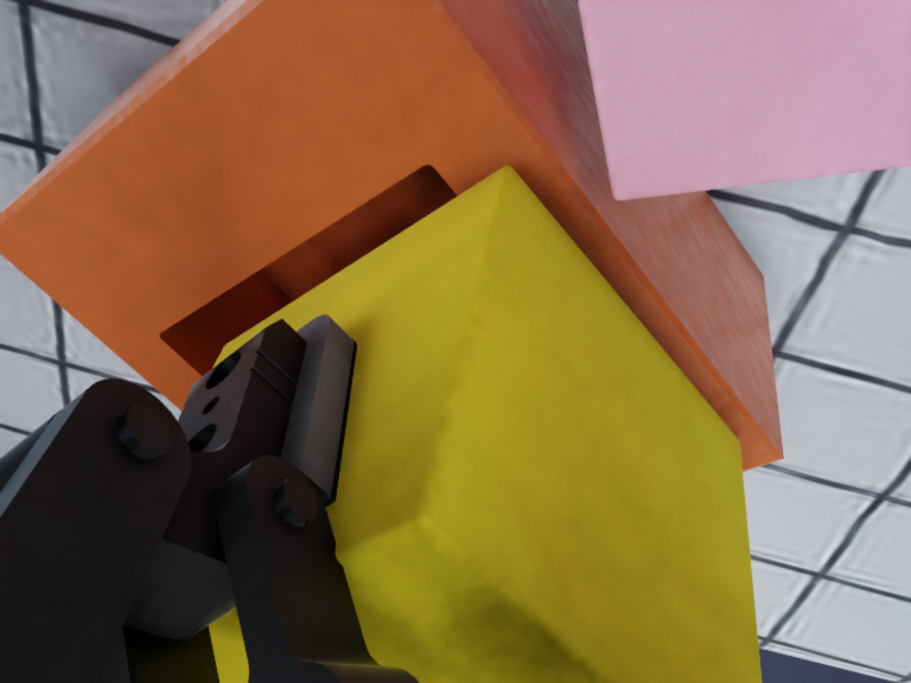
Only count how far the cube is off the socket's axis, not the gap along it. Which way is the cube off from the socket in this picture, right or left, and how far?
Right, 13.2 mm

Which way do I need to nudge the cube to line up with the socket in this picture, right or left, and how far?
Left, 13.2 mm

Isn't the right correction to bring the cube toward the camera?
No
